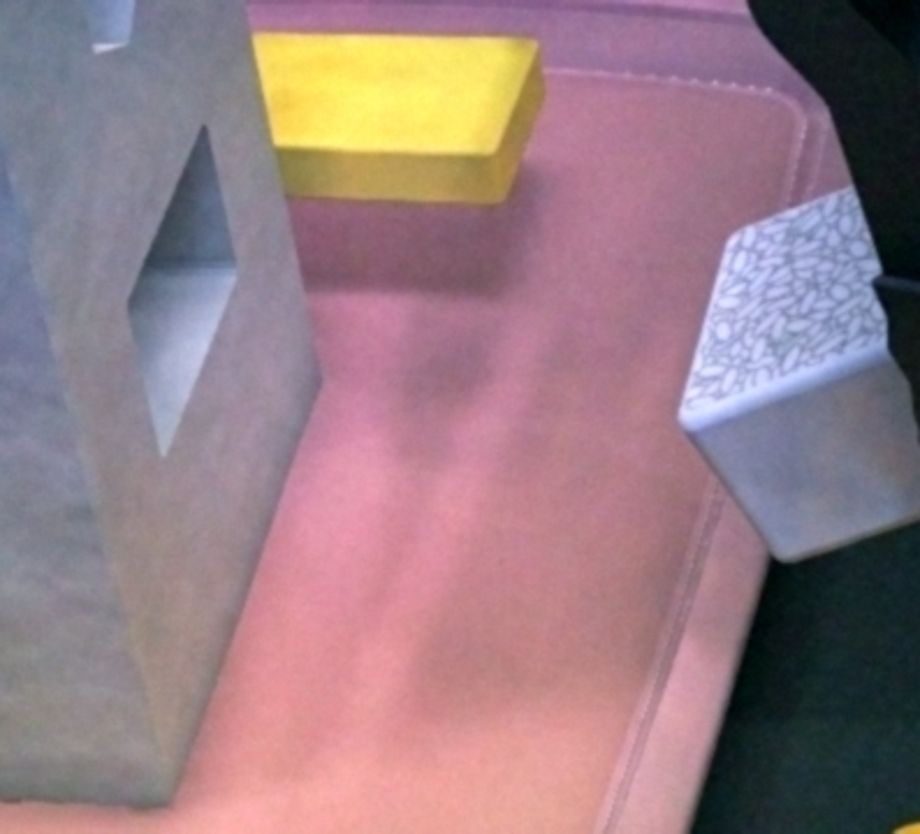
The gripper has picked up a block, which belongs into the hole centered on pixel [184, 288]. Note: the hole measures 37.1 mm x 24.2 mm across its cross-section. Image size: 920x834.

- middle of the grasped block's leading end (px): (747, 401)
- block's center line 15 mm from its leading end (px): (861, 359)
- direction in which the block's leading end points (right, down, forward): [-0.80, 0.32, 0.52]
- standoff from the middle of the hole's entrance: 73 mm
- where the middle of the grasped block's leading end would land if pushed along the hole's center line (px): (143, 386)
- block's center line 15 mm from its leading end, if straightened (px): (878, 405)

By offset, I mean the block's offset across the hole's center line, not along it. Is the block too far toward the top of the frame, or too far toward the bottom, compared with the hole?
Too far toward the bottom

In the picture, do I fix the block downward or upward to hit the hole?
Fix it upward in the picture.

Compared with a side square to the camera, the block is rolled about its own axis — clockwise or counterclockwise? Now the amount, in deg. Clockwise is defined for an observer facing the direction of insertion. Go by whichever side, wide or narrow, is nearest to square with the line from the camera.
counterclockwise, 32 degrees

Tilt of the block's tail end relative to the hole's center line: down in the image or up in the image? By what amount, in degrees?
up, 20 degrees

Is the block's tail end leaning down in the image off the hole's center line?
no

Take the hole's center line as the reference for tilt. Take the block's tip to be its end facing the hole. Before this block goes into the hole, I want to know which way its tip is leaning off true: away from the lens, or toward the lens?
Away from the lens

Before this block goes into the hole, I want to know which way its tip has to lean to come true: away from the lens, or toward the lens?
Toward the lens

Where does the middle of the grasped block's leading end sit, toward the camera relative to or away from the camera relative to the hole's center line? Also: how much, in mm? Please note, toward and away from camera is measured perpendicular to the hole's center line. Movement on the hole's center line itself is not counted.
toward, 15 mm

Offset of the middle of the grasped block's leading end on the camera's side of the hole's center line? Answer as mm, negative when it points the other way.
+15
